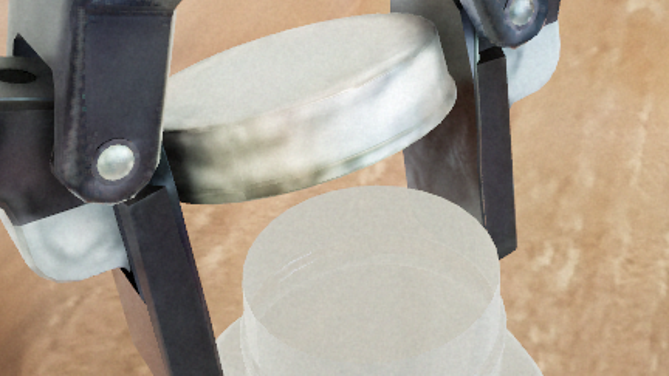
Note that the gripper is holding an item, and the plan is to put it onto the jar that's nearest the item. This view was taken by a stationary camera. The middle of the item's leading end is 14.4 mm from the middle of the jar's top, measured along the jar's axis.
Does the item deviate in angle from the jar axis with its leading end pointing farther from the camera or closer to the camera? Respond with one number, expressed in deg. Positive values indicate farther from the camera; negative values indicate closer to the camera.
-16
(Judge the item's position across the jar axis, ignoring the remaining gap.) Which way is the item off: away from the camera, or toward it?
away
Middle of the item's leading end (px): x=305, y=133
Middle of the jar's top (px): x=371, y=264
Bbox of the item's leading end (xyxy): [152, 73, 457, 206]
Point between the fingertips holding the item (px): x=332, y=311
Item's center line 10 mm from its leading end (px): x=285, y=68
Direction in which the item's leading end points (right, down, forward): [0.24, 0.92, 0.30]
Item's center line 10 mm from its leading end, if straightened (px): x=300, y=73
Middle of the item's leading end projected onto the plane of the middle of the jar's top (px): x=311, y=211
